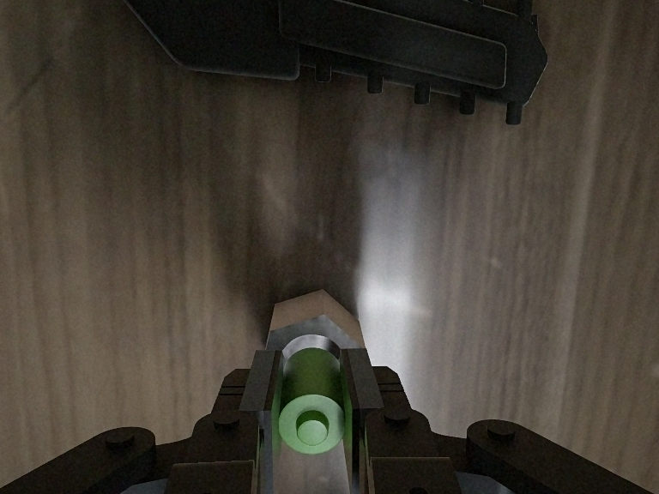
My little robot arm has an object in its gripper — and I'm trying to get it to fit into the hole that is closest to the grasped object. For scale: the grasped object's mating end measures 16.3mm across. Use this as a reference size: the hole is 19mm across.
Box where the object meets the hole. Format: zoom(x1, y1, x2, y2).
zoom(250, 320, 410, 480)
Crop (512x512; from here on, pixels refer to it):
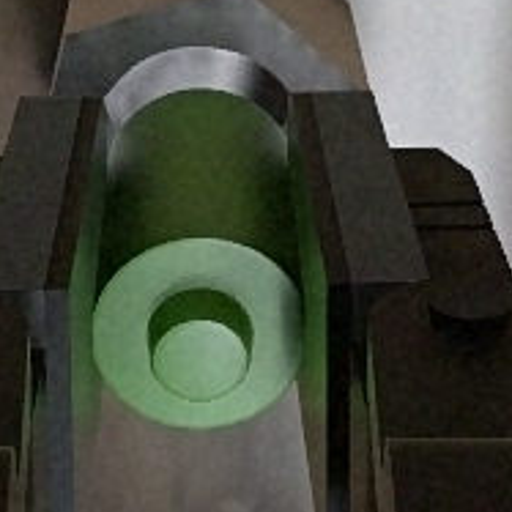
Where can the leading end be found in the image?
(200, 171)
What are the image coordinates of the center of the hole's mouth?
(198, 148)
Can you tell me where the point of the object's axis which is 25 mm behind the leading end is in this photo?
(200, 338)
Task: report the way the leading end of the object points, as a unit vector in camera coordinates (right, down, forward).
[-0.03, -0.29, 0.96]
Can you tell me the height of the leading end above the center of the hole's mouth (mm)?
3.9 mm
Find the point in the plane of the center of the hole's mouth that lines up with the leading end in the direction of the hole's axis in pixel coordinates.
(200, 153)
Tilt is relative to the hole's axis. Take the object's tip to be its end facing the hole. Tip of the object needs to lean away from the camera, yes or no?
Yes
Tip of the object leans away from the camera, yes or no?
No
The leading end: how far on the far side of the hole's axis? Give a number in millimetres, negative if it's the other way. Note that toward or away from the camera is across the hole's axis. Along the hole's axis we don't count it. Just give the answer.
0.4
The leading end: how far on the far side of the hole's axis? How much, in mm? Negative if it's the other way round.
0.4
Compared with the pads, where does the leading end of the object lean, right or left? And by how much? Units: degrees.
0 degrees
